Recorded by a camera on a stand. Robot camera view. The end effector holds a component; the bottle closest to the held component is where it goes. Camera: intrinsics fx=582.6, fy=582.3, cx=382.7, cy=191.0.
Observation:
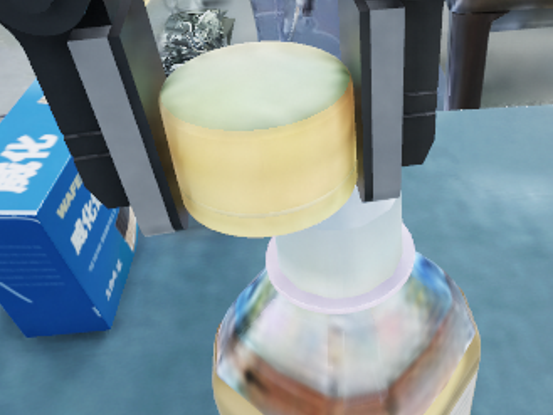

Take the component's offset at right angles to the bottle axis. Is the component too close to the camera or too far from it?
Too close
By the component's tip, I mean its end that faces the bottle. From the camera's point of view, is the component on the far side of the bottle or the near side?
The near side
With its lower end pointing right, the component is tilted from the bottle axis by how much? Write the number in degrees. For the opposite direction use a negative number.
-0.9
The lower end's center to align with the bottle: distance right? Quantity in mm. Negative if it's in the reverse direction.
+12.3
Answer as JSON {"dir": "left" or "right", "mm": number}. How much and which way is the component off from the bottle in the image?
{"dir": "left", "mm": 12.3}
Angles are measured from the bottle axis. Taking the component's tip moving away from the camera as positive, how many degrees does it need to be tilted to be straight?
1.6°
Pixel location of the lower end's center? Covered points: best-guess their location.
(271, 179)
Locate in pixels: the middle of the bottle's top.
(335, 185)
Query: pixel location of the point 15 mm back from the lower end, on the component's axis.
(260, 109)
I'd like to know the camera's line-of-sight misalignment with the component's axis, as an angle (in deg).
53.6
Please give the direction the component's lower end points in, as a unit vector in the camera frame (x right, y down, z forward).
[0.01, 0.78, 0.62]
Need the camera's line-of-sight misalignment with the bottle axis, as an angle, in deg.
50.7
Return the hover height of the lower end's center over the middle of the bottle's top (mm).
8.8
